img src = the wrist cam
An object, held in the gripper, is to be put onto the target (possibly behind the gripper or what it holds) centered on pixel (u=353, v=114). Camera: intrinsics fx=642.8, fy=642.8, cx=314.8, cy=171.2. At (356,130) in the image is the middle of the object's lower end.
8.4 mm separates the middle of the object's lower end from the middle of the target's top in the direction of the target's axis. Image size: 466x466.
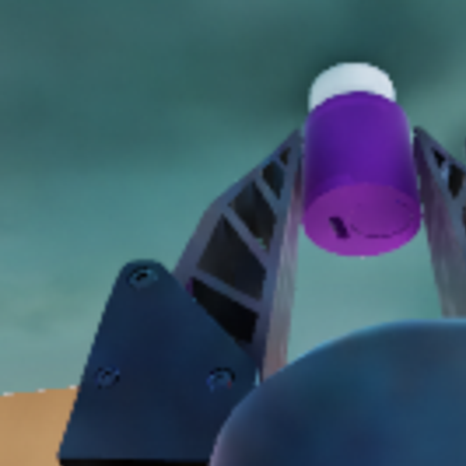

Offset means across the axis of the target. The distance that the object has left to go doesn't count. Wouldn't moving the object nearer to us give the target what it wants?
No

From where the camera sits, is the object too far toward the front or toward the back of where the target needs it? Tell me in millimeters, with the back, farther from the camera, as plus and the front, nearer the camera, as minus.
-2.5 mm

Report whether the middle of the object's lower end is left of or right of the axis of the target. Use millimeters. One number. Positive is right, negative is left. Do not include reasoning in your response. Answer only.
0.4
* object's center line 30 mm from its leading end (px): (362,223)
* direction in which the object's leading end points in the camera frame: [-0.01, -0.74, 0.67]
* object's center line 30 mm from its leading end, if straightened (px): (362,226)
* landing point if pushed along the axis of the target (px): (354,107)
